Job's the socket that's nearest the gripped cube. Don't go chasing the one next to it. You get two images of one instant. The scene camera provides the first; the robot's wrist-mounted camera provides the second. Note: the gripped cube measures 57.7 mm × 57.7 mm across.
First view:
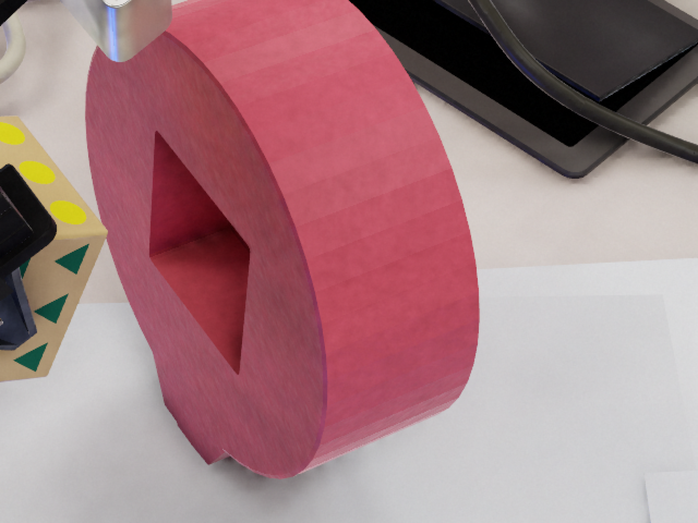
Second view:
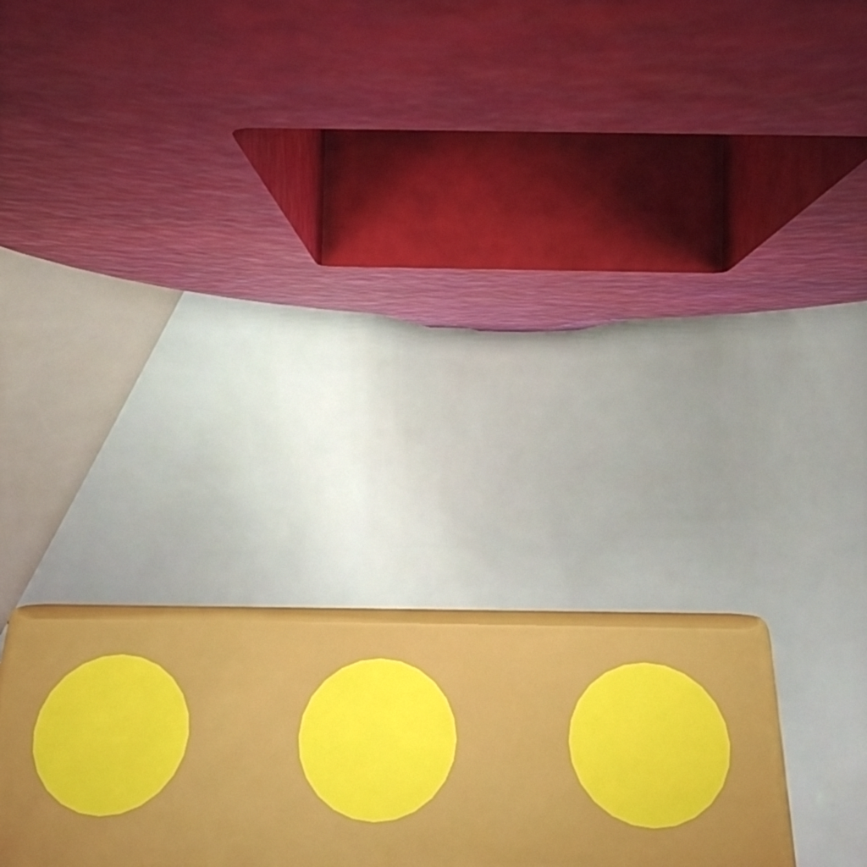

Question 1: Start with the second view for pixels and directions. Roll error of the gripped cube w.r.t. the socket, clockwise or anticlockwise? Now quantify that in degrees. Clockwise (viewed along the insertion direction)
1° anticlockwise
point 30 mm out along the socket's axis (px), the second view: (529, 475)
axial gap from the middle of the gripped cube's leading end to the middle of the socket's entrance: 50.5 mm
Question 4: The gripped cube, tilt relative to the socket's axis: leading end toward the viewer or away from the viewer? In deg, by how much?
21° away
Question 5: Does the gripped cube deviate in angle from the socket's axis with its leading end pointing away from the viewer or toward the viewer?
away
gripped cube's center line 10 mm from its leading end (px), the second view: (402, 781)
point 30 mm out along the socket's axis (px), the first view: (112, 285)
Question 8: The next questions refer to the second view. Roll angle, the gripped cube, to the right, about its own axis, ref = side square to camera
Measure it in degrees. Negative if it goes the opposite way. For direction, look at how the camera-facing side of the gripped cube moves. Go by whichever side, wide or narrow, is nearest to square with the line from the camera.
-4
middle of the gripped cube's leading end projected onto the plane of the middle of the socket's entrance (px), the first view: (179, 193)
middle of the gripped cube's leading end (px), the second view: (405, 676)
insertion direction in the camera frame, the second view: [0.02, -1.00, 0.05]
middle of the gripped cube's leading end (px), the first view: (34, 245)
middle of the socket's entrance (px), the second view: (534, 217)
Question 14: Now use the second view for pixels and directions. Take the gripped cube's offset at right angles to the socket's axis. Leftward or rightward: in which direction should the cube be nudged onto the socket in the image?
Rightward
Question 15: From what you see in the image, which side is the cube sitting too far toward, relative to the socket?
The left
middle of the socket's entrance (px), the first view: (197, 253)
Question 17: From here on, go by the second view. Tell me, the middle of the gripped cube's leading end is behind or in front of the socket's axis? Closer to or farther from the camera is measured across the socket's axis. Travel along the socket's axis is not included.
in front
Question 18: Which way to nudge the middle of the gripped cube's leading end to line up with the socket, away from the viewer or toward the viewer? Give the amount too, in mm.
15.3 mm away
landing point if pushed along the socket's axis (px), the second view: (417, 177)
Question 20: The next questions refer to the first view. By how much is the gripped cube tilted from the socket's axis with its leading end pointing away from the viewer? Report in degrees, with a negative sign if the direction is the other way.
17
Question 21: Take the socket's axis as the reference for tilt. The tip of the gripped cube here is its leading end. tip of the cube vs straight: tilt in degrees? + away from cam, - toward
+17°
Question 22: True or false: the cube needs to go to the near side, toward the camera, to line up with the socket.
False
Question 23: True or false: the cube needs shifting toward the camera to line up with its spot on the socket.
False
